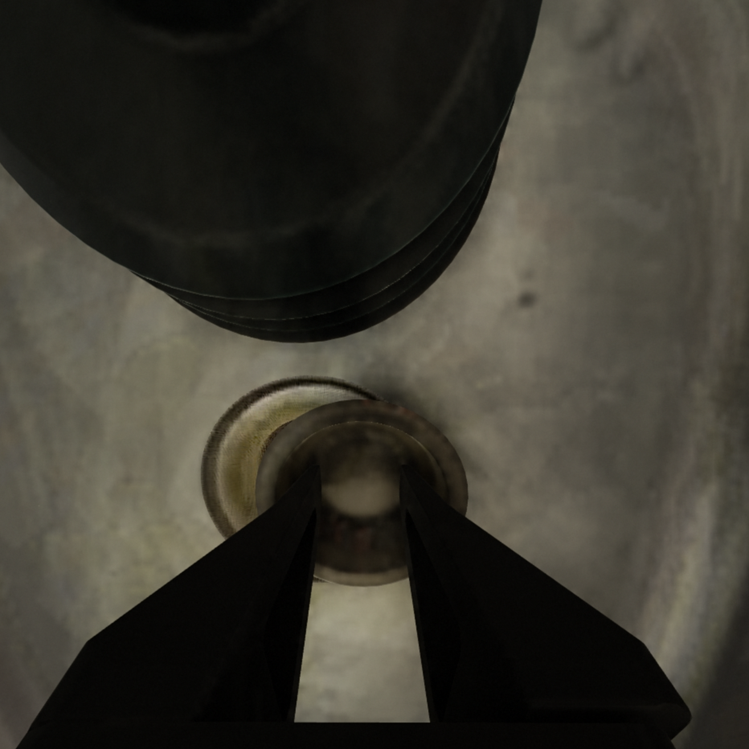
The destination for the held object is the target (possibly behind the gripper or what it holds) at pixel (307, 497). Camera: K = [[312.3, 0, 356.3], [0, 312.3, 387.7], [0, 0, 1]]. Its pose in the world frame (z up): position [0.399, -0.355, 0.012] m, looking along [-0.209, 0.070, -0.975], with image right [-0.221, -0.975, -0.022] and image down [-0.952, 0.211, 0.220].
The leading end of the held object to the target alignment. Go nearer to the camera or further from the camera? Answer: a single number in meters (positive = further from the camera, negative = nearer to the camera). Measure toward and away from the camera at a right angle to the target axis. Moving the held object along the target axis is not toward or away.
0.0155
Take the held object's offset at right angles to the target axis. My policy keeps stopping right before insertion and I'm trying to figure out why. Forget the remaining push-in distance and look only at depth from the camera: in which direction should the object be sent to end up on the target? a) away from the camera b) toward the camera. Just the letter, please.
a
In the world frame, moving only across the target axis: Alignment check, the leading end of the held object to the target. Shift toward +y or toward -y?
+y
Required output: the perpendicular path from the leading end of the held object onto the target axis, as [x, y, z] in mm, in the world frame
[-6.8, 23.7, 0.0]
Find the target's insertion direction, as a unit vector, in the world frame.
[0.00, 0.00, -1.00]
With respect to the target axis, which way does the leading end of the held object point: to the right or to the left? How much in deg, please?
Right, 0.1°
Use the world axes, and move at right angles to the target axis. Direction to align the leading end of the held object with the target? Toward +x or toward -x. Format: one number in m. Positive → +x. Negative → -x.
-0.0068
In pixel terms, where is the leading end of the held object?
(361, 474)
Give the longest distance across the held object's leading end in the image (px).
110 px
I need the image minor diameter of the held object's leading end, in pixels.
98 px
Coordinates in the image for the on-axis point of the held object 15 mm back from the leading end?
(360, 497)
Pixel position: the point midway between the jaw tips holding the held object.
(360, 477)
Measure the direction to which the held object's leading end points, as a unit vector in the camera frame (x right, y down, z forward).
[0.03, -0.25, 0.97]
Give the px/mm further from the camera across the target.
2.2
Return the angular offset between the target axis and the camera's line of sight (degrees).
33.3°
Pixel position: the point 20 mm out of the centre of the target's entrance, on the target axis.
(296, 530)
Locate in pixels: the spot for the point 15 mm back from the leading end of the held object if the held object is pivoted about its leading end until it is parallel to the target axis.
(361, 496)
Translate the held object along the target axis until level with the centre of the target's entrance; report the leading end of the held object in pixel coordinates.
(361, 470)
